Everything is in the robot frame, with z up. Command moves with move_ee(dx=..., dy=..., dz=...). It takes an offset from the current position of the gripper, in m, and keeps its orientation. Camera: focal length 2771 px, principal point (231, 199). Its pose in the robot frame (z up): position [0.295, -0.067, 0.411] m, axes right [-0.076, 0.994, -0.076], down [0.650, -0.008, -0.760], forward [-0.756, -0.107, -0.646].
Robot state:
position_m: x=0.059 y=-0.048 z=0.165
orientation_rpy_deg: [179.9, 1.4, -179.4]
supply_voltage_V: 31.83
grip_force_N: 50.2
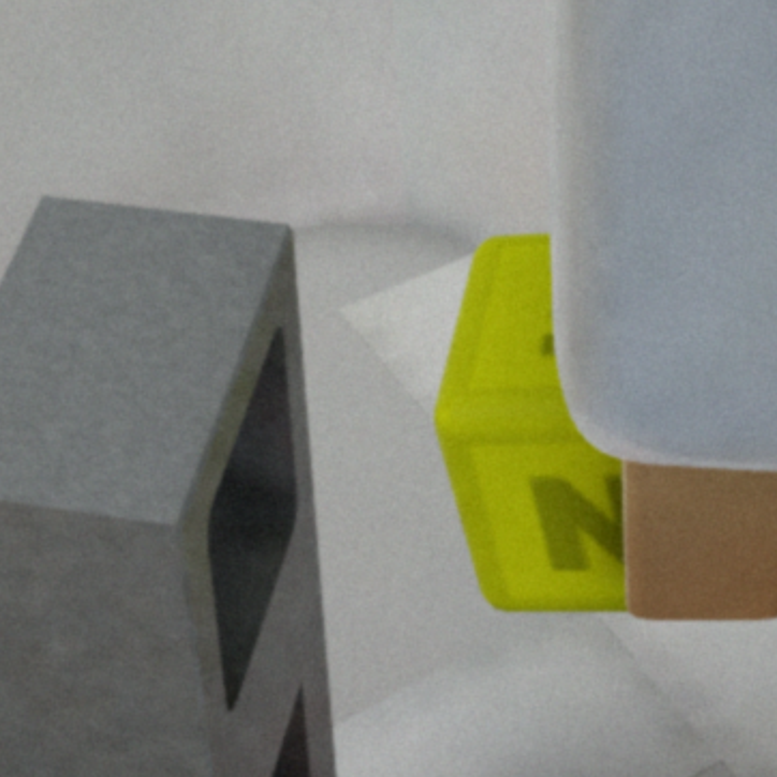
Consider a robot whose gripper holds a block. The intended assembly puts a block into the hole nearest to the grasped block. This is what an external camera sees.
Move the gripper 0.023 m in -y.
move_ee(dx=0.000, dy=-0.023, dz=0.000)

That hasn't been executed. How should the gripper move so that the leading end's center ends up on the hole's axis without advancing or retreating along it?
move_ee(dx=0.006, dy=-0.001, dz=-0.017)
